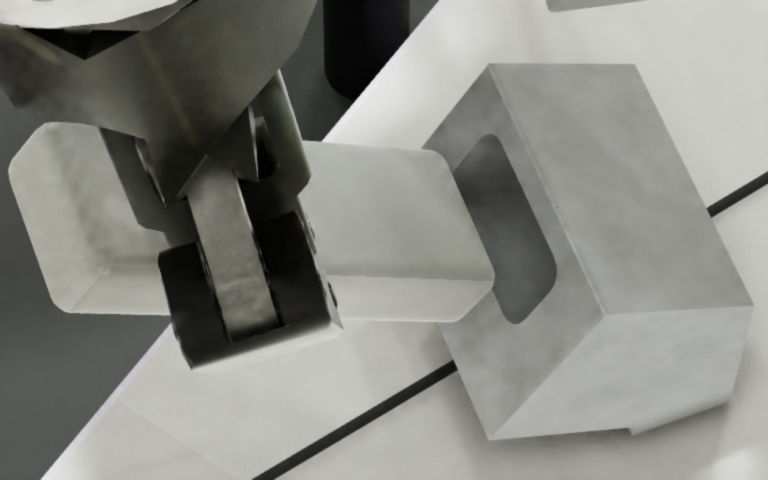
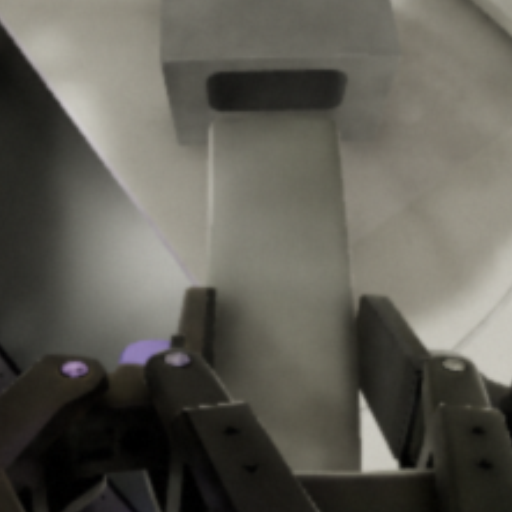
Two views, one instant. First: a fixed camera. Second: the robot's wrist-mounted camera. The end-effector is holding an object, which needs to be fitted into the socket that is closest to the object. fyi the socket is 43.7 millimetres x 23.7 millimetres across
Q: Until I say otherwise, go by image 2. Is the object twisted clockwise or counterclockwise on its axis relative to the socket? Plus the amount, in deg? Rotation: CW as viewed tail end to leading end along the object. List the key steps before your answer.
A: Across its leading end, its midline runs from (213, 129) to (331, 128)
Matched to the socket, that would run from (213, 129) to (331, 128)
So it's rolled about 0°
Answer: 0°
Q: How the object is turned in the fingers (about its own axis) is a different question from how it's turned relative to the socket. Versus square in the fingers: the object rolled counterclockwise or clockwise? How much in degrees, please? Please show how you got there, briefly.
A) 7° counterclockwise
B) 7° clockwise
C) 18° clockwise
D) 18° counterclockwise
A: Across its leading end, its midline runs from (213, 129) to (331, 128)
Square in the fingers, that would run from (214, 125) to (330, 132)
So it's rolled about 7° counterclockwise
Answer: A
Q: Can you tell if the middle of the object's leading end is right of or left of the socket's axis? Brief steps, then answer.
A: Leading end at (273, 128), socket at (276, 91)
Gap along the axis ≈ 10.6 mm
Pushed straight in, it lands at (271, 99)
Its miss has a component of 5.8 px left
Scale that way ≈ 3.14 px/mm
Offset = 5.8 / 3.14 = 1.8 mm
Answer: Left
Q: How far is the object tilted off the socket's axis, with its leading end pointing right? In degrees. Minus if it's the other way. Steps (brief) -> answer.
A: Leading end at (273, 128)
50 mm back along its center line: (279, 276)
If it were straight, that would be at (280, 283)
The difference has a component of 0.6 px left
At about 3.54 px/mm, that's 0.6 / 3.54 = 0.2 mm
Its tail end leans asin(0.2 / 50) = 0° that way
Answer: 0
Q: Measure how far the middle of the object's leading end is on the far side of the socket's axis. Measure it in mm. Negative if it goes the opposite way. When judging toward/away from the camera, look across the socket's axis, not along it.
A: 4.8
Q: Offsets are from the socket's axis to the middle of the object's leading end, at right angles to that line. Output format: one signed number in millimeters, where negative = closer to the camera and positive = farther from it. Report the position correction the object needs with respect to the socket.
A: -4.8
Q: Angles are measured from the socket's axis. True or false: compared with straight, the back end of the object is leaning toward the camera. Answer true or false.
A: true
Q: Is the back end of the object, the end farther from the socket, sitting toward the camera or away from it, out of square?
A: Toward the camera
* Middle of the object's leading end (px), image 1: (453, 236)
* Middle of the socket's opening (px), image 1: (502, 228)
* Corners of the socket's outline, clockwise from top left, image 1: (492, 123), (563, 277), (512, 333), (444, 182)
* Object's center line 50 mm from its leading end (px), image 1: (287, 228)
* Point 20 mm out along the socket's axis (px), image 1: (434, 231)
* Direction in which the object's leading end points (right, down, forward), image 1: [0.76, 0.04, 0.65]
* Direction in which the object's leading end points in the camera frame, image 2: [0.06, -0.90, 0.43]
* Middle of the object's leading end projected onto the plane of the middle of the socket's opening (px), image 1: (489, 235)
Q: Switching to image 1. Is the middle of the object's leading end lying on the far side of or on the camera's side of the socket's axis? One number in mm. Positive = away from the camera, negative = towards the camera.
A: 4.9
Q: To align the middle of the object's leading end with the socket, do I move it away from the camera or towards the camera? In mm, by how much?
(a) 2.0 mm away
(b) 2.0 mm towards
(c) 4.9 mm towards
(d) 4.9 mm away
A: c
